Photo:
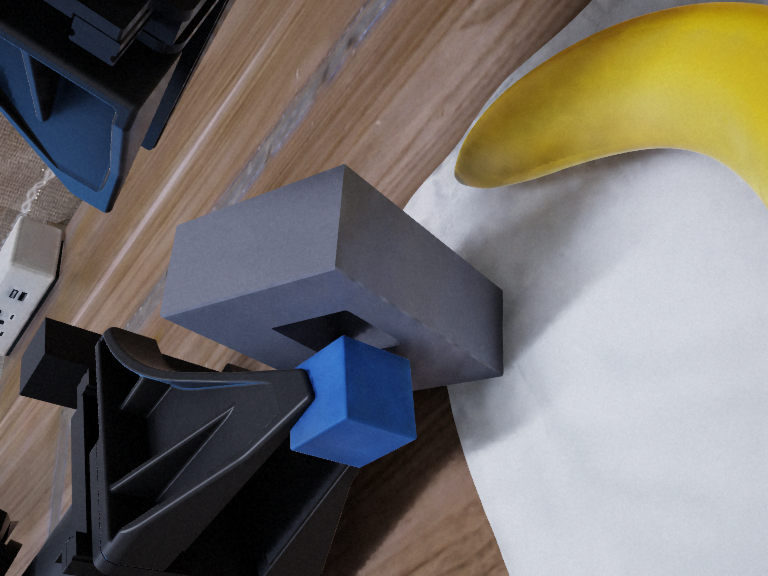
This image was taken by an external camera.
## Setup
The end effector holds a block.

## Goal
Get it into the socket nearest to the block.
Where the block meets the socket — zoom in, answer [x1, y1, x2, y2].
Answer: [150, 220, 470, 540]
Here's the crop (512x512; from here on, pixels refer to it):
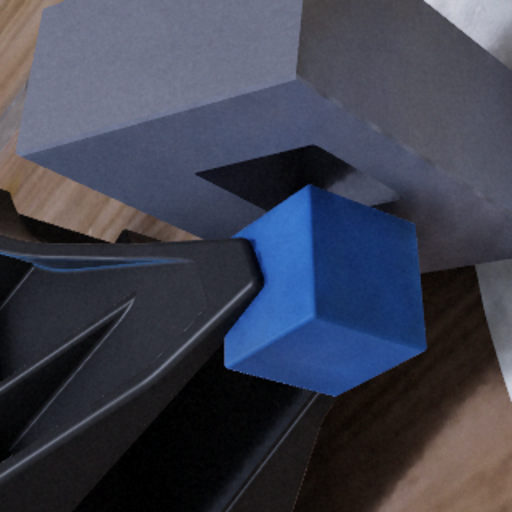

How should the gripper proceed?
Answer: Swing the block's rear end 6.2° left and 9.4° away from the camera, pivoting on its leading end. Twist it 13.9° clockwise, as seen from its rear end. Shift the block 4 mm left and 8 mm toward the camera. Then slide it straight in.
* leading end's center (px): (320, 231)
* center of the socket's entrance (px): (301, 186)
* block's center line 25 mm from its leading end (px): (325, 356)
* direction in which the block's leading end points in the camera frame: [-0.06, -0.83, 0.56]
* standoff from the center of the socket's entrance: 5 mm
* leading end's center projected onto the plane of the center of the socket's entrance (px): (322, 203)
